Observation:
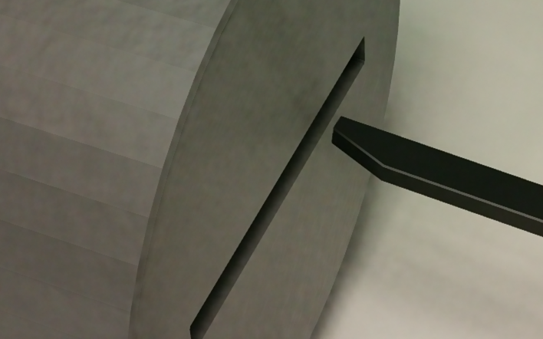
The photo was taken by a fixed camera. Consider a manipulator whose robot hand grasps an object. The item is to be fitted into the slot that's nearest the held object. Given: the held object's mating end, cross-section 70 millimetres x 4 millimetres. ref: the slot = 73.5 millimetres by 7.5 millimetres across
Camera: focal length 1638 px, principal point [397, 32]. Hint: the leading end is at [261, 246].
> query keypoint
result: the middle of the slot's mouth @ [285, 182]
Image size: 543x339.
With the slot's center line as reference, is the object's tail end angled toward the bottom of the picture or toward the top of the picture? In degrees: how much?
Down, 2 degrees

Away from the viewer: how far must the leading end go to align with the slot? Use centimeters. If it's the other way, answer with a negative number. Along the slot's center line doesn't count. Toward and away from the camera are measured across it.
1.14

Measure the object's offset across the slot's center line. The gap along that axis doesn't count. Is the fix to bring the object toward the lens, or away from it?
Away from the lens, 11.4 mm.

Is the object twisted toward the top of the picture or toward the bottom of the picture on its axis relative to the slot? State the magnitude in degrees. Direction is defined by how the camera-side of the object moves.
Up, 6 degrees

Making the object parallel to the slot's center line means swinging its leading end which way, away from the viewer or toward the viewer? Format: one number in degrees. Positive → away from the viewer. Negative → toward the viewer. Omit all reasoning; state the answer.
3

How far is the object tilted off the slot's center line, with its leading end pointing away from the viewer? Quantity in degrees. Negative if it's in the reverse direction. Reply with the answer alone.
-3
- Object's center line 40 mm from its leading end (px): [482, 327]
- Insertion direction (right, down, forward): [-0.93, -0.26, 0.26]
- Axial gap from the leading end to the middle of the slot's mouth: 0.30 cm
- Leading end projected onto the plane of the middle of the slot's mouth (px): [245, 241]
